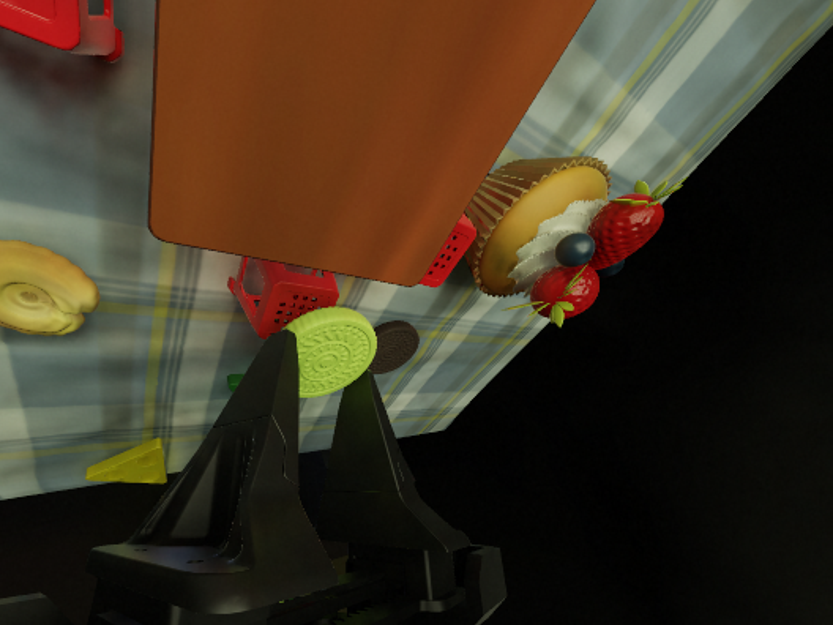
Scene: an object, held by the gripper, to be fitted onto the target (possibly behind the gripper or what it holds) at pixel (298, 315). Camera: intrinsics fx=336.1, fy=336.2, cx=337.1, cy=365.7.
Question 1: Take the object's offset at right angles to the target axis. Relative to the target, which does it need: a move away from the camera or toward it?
toward

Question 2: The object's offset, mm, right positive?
2 mm
